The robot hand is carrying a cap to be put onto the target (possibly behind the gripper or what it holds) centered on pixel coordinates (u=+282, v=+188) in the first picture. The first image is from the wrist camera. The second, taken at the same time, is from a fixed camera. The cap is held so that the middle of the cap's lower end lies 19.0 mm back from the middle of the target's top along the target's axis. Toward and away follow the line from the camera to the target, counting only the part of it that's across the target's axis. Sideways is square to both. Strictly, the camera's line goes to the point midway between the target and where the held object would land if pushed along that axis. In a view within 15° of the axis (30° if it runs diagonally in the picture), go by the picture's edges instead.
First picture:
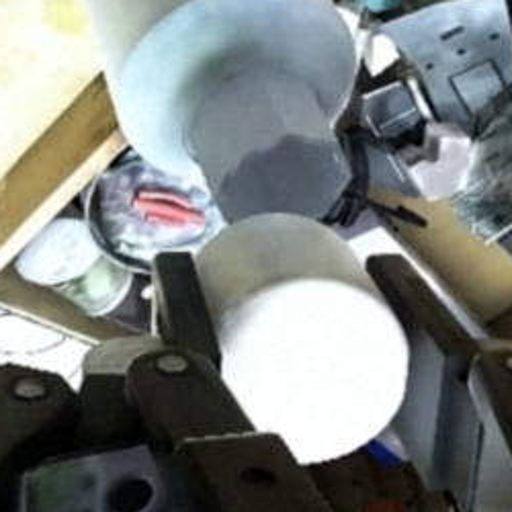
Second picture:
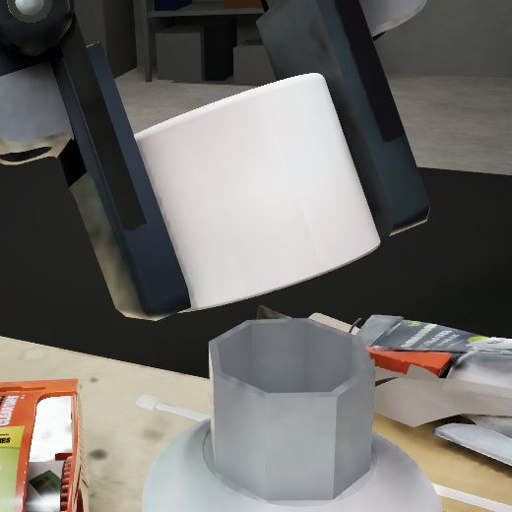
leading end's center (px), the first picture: [272, 297]
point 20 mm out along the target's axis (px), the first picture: [320, 269]
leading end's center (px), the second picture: [268, 277]
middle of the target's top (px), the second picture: [287, 354]
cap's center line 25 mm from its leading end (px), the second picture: [212, 116]
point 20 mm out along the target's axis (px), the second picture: [288, 243]
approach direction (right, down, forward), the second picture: [0.11, 0.92, 0.39]
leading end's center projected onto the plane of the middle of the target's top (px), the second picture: [268, 387]
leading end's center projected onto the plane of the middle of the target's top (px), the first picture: [241, 220]
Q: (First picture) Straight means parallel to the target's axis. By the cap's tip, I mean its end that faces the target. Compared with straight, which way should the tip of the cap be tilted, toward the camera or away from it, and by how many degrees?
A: Toward the camera, 26°
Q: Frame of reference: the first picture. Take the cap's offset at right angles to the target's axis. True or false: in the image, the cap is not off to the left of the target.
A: False
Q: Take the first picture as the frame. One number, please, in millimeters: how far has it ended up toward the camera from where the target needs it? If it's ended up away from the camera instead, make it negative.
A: -4.1 mm
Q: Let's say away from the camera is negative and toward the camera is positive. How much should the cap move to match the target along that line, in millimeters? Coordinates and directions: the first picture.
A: +4.1 mm
